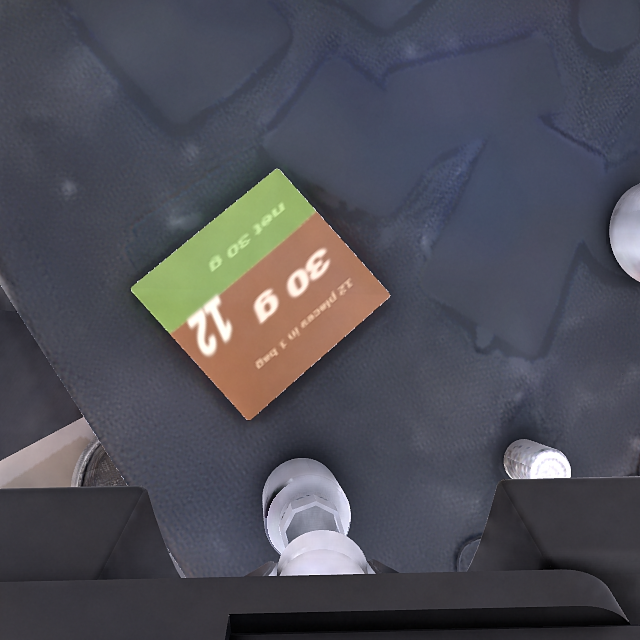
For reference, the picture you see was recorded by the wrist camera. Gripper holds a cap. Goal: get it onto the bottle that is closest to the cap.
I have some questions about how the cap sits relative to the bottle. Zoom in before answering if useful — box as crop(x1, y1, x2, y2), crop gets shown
crop(220, 460, 400, 640)
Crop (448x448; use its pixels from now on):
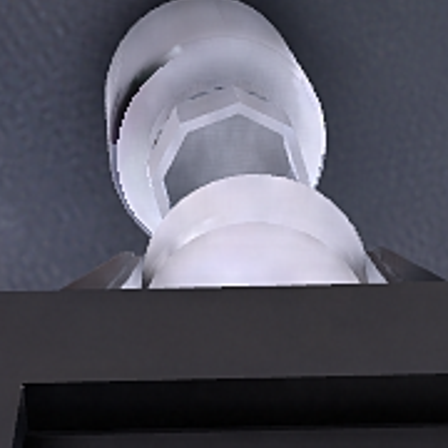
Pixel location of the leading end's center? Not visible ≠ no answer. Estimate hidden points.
x=255, y=274
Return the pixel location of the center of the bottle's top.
x=232, y=184
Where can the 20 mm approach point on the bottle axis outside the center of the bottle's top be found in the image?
x=255, y=250
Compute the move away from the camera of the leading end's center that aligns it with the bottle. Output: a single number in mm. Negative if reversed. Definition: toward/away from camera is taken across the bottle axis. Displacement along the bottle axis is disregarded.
-2.9
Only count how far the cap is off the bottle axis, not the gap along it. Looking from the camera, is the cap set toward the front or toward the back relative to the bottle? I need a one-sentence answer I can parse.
It is set toward the back.
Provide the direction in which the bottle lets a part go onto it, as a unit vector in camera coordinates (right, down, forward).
[-0.15, 0.03, 0.99]
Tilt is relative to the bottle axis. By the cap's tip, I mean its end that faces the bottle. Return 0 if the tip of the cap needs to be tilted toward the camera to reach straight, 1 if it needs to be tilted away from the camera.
1
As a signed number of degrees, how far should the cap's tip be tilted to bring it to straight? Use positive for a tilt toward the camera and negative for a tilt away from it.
-5°
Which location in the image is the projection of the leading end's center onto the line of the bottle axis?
x=254, y=248
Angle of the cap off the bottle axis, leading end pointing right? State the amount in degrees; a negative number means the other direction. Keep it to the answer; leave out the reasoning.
11
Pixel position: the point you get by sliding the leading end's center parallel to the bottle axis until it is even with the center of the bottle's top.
x=232, y=208
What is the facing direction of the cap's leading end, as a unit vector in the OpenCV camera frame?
[0.00, -0.12, 0.99]
